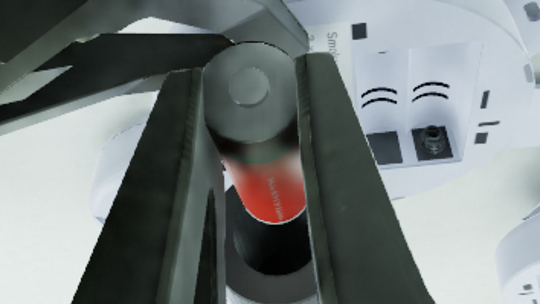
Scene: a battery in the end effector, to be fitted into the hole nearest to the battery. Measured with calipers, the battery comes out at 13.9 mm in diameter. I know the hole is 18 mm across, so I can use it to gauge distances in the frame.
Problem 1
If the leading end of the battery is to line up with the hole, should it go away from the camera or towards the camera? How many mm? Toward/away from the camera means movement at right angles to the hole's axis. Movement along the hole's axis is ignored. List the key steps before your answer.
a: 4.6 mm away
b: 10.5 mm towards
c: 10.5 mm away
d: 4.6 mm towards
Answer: Leading end at (275, 187), hole at (277, 230)
Gap along the axis ≈ 8.4 mm
Pushed straight in, it lands at (280, 207)
Its miss has a component of 21.3 px away from the camera
Scale that way ≈ 4.64 px/mm
Offset = 21.3 / 4.64 = 4.6 mm
Answer: d

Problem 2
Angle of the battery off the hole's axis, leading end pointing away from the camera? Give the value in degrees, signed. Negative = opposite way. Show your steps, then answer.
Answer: If it were straight, the battery would be seen about 28° from end-on
It's seen about 15° from end-on
Its tail end leans 28 - 15 = 13° towards the camera, so its leading end points away from the camera
Answer: 13

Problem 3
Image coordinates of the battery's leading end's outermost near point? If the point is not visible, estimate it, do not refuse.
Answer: (284, 223)

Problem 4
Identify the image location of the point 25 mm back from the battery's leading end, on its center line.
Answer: (265, 148)

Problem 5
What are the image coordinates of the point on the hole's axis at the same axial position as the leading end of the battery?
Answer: (272, 211)

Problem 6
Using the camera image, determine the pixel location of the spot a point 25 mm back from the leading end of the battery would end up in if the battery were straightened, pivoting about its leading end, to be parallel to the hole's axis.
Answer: (258, 115)
